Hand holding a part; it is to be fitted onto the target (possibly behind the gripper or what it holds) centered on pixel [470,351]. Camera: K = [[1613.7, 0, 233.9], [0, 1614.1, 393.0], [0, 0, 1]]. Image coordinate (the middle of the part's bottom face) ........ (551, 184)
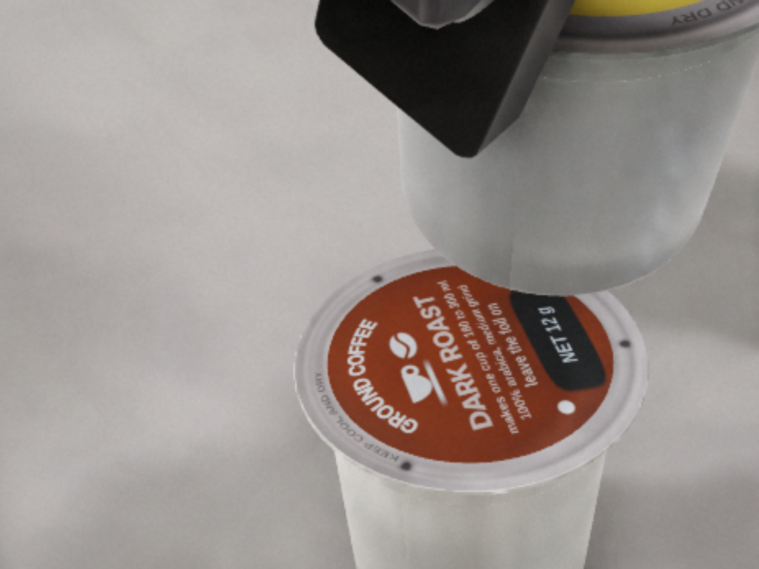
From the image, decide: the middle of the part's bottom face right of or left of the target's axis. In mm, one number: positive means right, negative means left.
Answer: +10.2
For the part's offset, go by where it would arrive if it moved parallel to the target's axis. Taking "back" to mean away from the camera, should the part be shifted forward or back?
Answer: back
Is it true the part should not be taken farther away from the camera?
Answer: No
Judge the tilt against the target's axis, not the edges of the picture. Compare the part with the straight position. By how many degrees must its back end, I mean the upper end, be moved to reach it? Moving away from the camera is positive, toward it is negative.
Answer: +9°
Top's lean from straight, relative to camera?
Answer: 9° toward the camera.
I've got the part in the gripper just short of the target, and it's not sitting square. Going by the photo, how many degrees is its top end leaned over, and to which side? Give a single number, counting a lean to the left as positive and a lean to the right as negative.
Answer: -3°
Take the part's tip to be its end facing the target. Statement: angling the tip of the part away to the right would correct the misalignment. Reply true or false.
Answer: true
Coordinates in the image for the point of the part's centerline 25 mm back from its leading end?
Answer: (572, 30)
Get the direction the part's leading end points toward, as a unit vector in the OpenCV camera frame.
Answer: [0.06, 0.58, 0.81]
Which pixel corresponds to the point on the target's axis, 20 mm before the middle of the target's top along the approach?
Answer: (470, 244)
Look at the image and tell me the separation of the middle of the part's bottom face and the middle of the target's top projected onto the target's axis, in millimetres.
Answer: 35.5 mm
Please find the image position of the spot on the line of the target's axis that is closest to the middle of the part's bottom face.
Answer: (470, 151)
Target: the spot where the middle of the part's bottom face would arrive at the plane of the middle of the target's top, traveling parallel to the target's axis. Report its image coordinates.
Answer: (542, 386)
